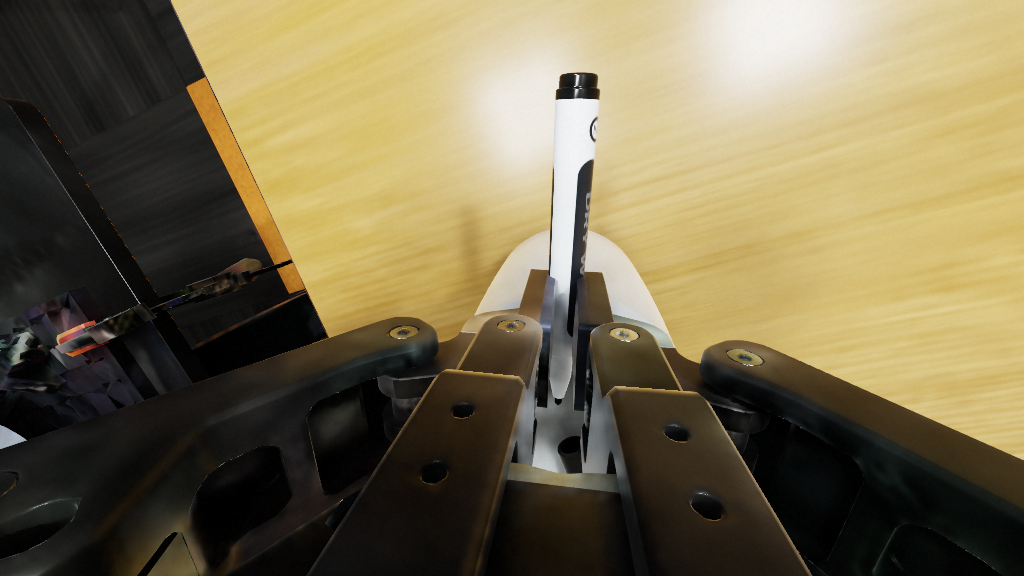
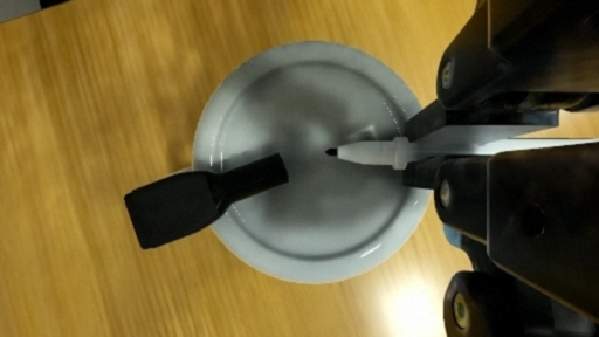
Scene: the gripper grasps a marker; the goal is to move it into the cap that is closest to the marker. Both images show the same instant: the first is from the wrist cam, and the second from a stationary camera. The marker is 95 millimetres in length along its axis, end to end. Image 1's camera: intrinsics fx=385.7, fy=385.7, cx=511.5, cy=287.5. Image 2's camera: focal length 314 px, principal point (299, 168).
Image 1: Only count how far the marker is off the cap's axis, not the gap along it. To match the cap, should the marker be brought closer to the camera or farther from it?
Closer
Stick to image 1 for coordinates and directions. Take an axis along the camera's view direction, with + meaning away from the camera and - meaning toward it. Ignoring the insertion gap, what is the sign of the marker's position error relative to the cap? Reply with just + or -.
+
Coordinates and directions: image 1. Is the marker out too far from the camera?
Yes
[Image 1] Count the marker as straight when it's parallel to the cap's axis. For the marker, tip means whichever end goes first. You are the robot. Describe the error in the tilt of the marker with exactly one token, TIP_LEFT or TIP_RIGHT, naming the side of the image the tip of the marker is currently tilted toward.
TIP_LEFT
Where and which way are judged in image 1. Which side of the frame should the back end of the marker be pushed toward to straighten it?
Left
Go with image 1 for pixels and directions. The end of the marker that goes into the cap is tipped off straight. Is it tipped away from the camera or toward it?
away
